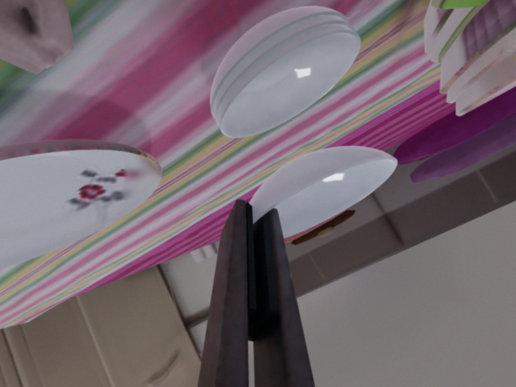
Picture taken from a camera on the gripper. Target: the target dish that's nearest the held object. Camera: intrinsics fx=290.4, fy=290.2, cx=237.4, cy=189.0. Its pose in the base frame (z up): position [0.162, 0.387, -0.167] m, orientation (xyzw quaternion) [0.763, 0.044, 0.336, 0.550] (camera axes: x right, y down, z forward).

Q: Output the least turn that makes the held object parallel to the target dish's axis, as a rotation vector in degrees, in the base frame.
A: [9, 10, 0]
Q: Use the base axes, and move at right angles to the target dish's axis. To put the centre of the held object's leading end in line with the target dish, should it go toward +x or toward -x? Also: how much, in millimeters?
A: 11.6 mm +x
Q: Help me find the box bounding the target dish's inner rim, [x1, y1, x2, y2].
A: [223, 34, 356, 136]
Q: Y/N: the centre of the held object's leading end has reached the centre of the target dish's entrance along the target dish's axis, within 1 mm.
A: No
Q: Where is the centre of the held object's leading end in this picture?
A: (297, 174)
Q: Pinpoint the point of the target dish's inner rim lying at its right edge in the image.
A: (356, 49)
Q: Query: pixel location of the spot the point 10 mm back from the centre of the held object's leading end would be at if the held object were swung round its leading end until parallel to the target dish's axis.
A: (308, 192)
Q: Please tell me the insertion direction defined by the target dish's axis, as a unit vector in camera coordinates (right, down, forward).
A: [-0.46, -0.87, 0.17]
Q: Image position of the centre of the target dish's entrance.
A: (288, 94)
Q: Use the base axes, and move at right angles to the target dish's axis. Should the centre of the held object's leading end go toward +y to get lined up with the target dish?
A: Yes
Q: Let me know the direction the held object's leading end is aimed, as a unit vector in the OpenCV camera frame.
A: [-0.39, -0.84, 0.38]
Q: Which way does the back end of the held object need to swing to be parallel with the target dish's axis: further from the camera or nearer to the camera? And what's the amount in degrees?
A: 13.3 degrees further
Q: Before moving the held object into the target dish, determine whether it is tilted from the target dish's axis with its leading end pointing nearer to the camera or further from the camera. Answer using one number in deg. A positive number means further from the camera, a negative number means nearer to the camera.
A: 13.3
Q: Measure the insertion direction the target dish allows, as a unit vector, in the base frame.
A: [0.00, 0.00, -1.00]
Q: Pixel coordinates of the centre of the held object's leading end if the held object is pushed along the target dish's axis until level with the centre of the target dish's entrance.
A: (261, 111)
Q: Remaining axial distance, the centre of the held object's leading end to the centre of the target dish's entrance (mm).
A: 38.2 mm
